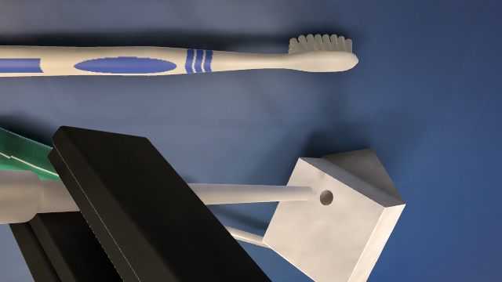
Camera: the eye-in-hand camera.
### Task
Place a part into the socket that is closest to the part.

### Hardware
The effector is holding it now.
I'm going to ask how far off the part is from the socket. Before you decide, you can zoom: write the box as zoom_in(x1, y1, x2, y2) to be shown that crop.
zoom_in(250, 140, 350, 240)
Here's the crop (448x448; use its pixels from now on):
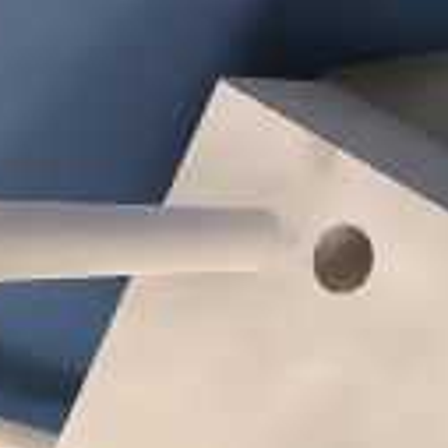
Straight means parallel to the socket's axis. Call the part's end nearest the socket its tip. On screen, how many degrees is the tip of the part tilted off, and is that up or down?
2°, down
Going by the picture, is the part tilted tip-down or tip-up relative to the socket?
tip-down
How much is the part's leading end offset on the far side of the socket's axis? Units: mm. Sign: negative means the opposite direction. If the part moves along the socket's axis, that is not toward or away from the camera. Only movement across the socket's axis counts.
2
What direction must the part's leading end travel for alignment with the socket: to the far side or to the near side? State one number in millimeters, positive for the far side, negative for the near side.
-2
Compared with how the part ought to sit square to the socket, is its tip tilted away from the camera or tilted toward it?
Away from the camera
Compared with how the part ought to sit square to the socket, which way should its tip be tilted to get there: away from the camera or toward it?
Toward it
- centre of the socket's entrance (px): x=342, y=259
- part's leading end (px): x=292, y=238
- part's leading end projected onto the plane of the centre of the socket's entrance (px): x=324, y=236
